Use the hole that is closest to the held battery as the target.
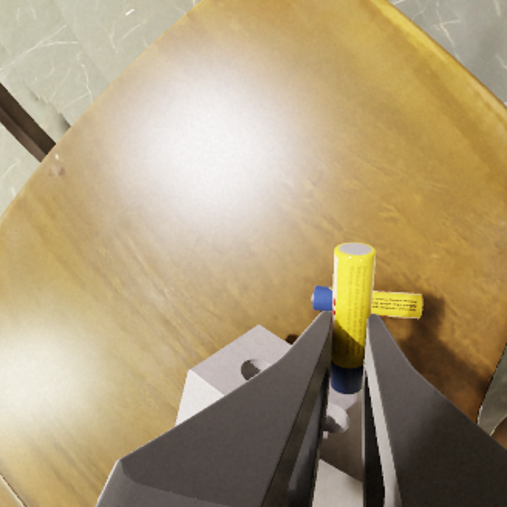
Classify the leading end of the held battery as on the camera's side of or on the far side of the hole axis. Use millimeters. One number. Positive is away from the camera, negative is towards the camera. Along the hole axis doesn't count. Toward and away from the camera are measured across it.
+0.1
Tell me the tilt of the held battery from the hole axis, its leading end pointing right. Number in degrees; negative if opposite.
+18.6
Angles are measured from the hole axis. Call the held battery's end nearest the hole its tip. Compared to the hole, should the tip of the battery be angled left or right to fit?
Left.
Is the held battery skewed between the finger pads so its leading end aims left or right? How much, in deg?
Right, 0.1°
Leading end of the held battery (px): (347, 386)
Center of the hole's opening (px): (329, 417)
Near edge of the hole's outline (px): (322, 429)
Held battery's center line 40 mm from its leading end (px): (354, 264)
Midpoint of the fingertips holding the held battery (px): (349, 329)
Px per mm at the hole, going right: 3.2
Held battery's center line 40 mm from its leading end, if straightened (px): (406, 275)
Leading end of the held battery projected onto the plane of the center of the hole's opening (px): (330, 417)
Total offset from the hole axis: 0.1 mm
